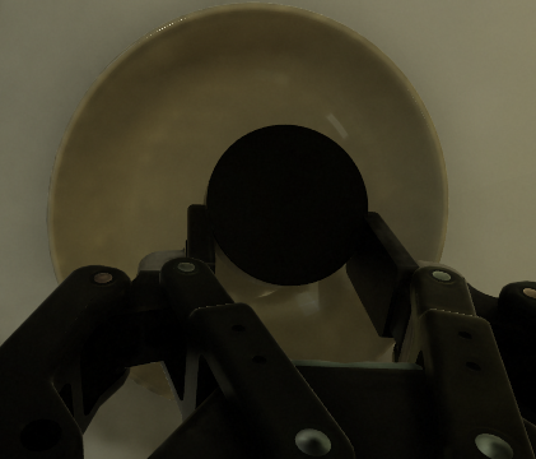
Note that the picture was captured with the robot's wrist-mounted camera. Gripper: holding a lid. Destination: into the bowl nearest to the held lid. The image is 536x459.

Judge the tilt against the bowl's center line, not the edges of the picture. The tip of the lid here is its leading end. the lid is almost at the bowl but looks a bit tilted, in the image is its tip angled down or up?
its tip is angled down.
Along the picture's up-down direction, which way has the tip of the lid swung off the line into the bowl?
Downward
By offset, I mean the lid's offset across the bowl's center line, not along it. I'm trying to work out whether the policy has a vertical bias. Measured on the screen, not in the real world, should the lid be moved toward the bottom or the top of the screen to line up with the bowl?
Bottom
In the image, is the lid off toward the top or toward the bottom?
Top
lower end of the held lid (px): (278, 211)
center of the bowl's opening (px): (252, 224)
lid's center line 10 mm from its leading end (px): (285, 206)
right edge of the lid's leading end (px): (351, 211)
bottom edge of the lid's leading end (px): (281, 288)
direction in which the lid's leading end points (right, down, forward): [-0.08, 0.14, 0.99]
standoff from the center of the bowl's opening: 8.8 mm
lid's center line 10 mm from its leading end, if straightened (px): (284, 218)
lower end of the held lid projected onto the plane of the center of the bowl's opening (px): (272, 207)
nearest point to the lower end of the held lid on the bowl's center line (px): (257, 230)
